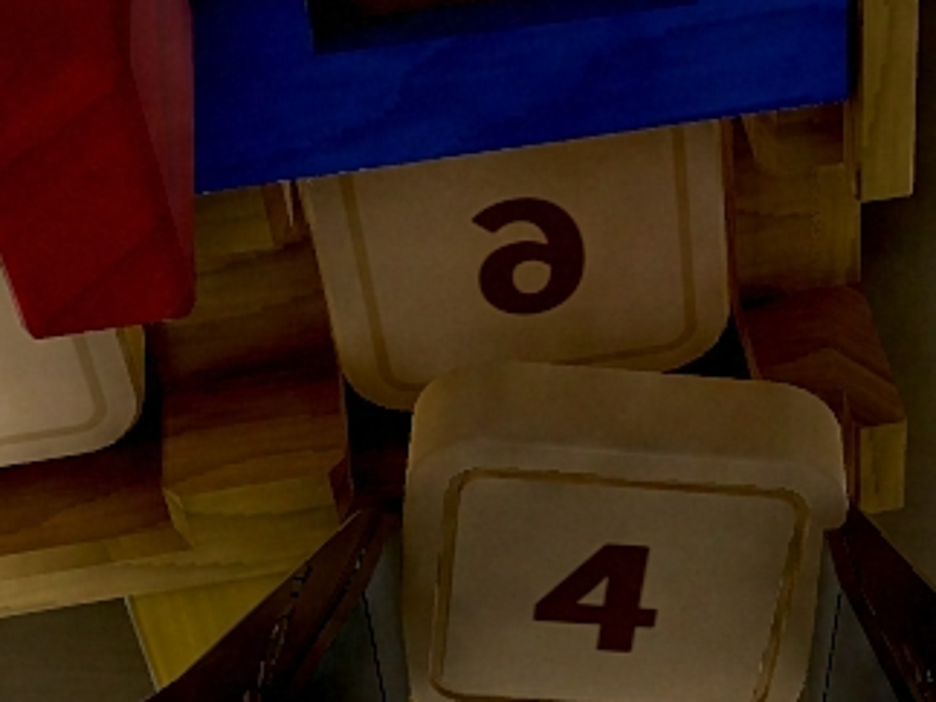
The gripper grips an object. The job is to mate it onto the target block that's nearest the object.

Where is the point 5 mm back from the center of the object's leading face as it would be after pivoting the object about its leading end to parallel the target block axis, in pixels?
(626, 570)
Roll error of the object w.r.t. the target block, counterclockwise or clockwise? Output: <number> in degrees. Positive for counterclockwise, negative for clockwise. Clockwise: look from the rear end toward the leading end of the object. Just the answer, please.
-11
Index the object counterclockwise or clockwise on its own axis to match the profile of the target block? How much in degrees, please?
counterclockwise, 11°
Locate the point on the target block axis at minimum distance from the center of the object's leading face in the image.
(553, 406)
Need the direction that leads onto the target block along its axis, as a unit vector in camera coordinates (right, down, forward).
[-0.20, -0.66, 0.72]
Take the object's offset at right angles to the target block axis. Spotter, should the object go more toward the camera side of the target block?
Yes
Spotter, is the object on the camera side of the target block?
No
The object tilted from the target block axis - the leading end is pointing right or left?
right
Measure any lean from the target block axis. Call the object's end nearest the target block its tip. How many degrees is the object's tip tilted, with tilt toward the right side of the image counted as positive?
9°
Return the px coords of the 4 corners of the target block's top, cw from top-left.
(284, 126), (719, 64), (735, 366), (352, 428)
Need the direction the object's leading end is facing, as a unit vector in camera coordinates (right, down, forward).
[-0.05, -0.65, 0.76]
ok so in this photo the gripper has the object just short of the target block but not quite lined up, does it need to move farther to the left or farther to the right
farther to the left
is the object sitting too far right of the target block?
yes
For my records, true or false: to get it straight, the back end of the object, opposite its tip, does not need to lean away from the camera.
False
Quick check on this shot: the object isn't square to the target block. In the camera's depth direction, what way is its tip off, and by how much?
Away from the camera, 2°
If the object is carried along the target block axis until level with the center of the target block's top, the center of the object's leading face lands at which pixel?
(585, 364)
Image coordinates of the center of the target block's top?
(527, 255)
